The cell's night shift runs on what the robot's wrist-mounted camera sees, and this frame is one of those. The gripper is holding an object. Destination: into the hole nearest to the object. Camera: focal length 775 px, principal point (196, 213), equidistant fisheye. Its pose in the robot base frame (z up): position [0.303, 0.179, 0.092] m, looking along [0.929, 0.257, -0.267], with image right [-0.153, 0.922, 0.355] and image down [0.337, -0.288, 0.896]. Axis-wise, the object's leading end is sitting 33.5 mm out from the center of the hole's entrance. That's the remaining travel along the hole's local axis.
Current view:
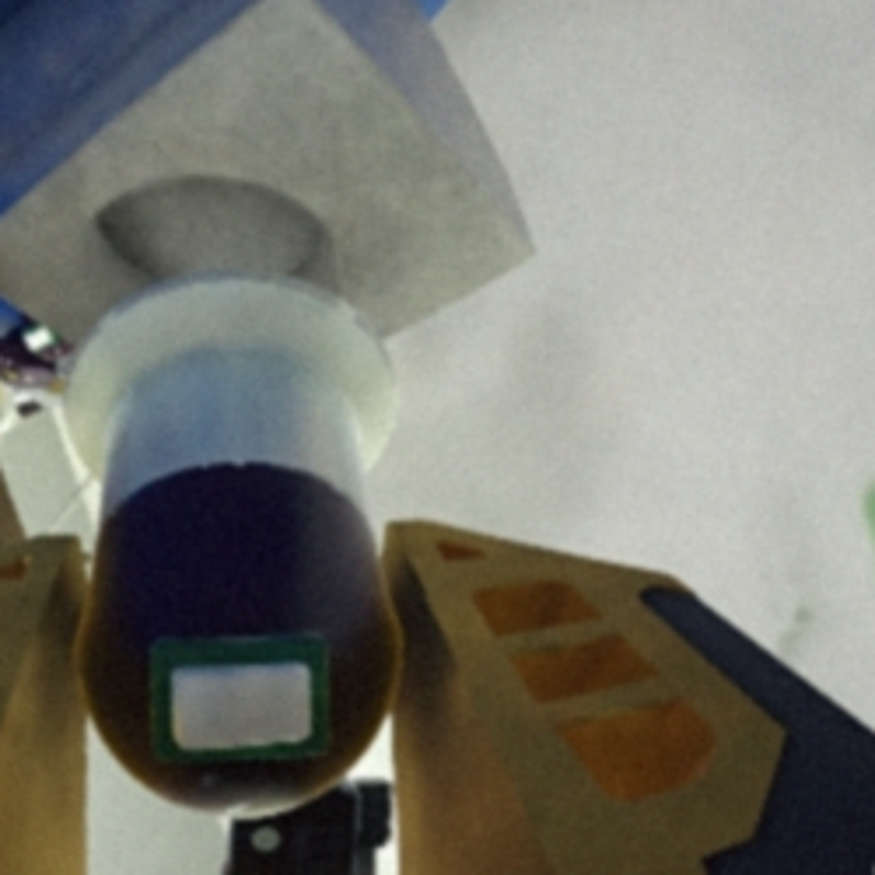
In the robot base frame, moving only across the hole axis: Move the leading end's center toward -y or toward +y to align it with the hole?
-y
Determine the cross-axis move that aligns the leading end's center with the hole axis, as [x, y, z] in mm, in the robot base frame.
[7.9, -4.8, 2.0]
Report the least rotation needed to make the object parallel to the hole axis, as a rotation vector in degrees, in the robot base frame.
[-1, 14, 8]
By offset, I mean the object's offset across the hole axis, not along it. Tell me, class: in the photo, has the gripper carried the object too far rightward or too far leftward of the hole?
It has carried it too far rightward.
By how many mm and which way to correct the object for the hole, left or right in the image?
4.8 mm left
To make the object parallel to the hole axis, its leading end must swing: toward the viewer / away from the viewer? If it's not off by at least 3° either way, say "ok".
Toward
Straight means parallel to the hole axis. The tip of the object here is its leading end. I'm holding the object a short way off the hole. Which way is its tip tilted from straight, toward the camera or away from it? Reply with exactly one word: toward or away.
away
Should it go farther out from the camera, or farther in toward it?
Farther out from the camera, 8.1 mm.
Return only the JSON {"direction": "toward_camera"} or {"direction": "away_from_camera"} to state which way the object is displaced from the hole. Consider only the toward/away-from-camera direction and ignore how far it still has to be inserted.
{"direction": "toward_camera"}
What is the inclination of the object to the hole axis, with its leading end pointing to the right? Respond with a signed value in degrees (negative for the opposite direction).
-2
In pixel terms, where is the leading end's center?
(230, 410)
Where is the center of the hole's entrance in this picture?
(207, 281)
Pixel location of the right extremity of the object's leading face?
(393, 410)
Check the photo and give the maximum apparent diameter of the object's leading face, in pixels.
331 px
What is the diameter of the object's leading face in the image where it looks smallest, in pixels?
254 px
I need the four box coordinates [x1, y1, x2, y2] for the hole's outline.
[73, 175, 342, 363]
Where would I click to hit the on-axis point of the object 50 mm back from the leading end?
(240, 720)
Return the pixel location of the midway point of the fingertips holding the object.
(234, 553)
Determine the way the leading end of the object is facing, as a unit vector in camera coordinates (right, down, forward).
[0.01, -0.43, 0.90]
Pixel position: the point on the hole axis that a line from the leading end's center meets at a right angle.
(197, 437)
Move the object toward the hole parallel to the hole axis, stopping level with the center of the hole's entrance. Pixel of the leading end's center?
(235, 250)
